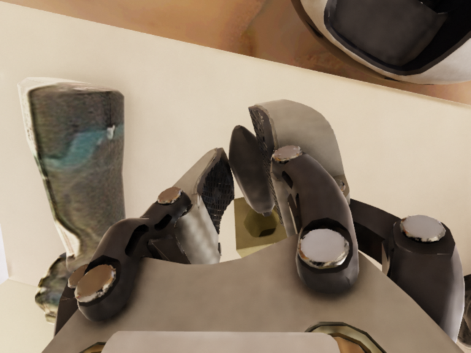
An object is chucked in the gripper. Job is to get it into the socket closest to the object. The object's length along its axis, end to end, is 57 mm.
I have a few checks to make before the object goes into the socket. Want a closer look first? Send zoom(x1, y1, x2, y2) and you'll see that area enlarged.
zoom(180, 80, 360, 260)
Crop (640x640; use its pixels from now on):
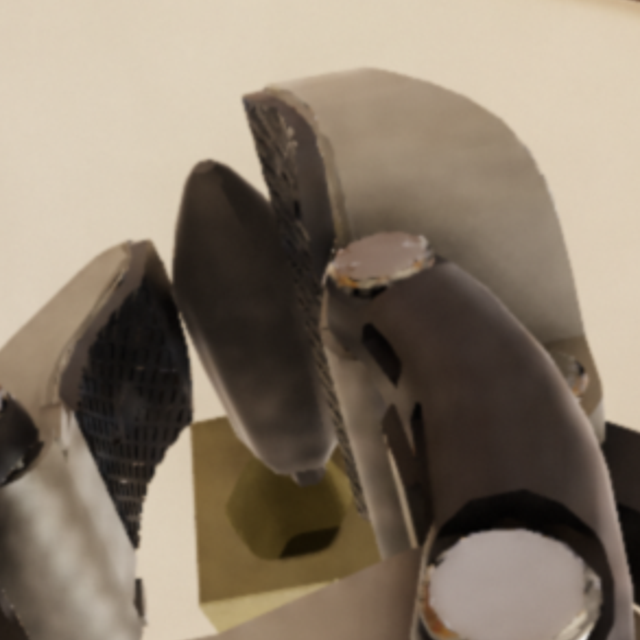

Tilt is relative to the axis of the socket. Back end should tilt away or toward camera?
toward

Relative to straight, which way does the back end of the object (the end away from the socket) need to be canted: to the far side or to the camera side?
Camera side
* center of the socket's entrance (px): (288, 500)
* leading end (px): (308, 473)
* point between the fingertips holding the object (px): (239, 253)
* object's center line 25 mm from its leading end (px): (269, 357)
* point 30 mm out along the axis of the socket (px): (239, 399)
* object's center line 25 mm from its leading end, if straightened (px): (271, 384)
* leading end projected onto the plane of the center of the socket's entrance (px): (315, 487)
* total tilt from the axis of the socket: 12°
